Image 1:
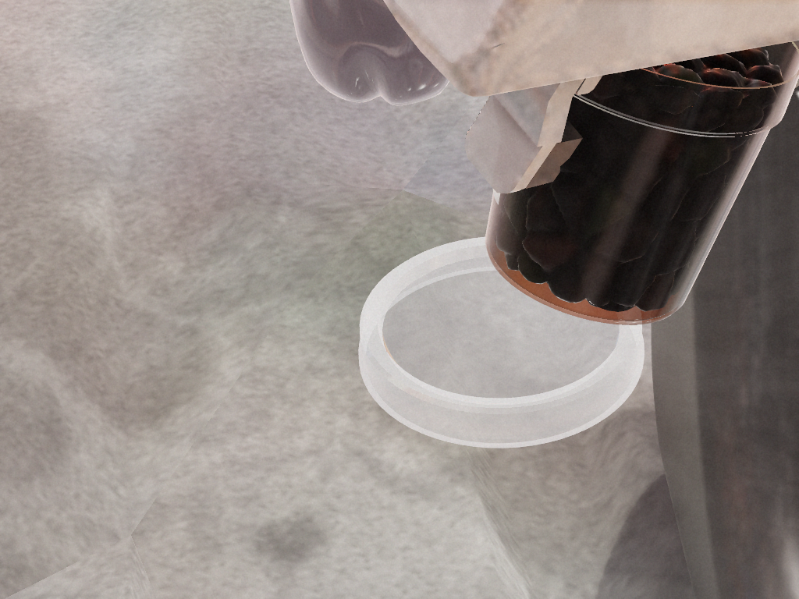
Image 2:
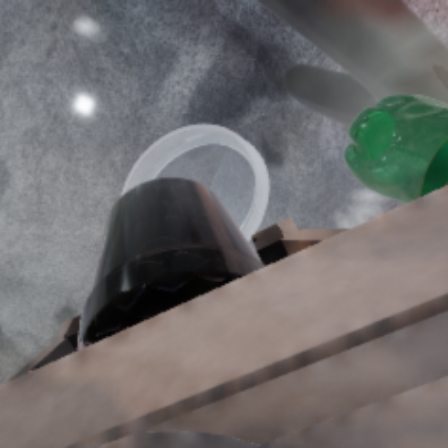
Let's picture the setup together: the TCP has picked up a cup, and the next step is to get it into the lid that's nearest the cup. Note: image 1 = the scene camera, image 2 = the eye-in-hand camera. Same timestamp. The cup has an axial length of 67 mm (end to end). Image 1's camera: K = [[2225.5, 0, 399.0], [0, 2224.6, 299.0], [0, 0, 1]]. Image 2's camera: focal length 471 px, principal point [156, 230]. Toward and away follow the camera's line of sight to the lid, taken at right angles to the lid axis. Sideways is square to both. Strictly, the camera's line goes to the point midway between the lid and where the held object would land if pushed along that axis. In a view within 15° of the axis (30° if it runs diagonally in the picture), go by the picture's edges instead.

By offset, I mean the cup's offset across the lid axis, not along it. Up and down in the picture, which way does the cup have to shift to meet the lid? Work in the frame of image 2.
Up

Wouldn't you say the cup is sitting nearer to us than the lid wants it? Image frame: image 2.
Yes

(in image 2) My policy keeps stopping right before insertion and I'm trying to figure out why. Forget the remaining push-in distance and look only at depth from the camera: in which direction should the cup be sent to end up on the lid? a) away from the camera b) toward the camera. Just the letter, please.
a

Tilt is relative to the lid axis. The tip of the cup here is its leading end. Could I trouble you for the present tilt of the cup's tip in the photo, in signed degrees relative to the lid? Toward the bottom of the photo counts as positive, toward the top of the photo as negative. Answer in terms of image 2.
-17°

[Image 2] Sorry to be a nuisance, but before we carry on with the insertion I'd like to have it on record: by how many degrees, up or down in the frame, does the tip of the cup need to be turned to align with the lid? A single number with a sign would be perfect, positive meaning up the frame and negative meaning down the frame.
-17°

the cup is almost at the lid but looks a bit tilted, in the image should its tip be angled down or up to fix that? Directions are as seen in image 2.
its tip should be angled down.

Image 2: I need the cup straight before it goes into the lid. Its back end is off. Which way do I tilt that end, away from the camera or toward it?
Away from the camera.

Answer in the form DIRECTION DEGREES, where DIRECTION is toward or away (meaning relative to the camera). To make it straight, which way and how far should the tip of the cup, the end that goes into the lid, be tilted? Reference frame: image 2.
toward 9
